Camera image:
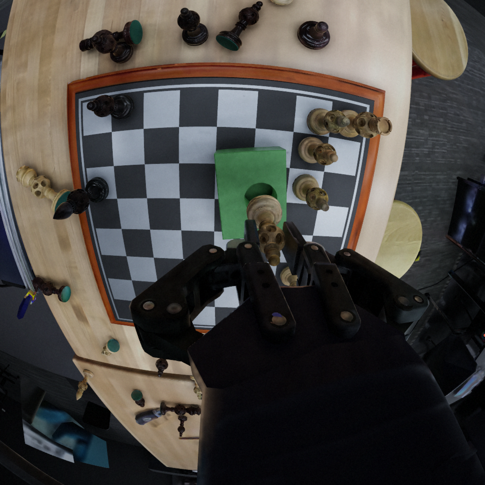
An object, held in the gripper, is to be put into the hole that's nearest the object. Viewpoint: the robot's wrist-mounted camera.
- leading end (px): [263, 209]
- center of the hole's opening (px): [260, 198]
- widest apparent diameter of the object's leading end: 34 px
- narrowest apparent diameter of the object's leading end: 30 px
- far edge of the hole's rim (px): [265, 213]
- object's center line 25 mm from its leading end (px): [266, 225]
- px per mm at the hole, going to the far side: 1.0
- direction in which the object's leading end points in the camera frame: [-0.02, -0.59, 0.81]
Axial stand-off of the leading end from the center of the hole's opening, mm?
Unclear from this far: roughly 13 to 37 mm. A closer look would help.
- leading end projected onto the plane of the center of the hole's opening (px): [260, 198]
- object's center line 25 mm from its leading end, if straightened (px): [267, 221]
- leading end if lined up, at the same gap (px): [264, 209]
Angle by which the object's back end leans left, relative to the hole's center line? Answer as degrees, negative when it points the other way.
3
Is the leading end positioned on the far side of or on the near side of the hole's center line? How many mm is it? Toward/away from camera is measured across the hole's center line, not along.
0.2 mm to the near side
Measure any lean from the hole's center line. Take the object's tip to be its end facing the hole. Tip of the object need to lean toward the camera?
No
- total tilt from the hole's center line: 8°
